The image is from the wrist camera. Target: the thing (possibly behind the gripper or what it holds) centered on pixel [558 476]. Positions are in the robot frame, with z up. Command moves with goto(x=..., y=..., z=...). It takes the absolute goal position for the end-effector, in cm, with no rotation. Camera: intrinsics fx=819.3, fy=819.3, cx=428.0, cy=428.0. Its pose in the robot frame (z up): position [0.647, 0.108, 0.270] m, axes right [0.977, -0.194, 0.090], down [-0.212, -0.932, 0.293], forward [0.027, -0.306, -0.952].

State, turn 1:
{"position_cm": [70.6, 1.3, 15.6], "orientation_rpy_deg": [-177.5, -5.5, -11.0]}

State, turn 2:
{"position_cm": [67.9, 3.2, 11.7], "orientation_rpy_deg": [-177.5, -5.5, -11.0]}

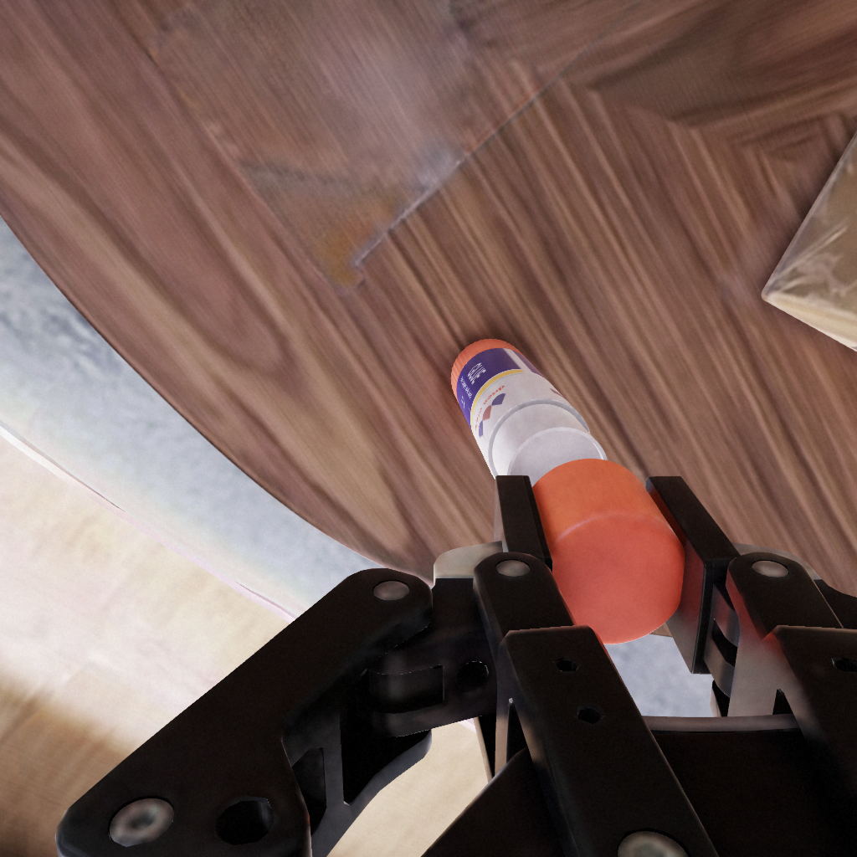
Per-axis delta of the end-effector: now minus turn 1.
[-2.7, 1.9, -3.9]

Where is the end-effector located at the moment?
[67.9, 3.2, 11.7]
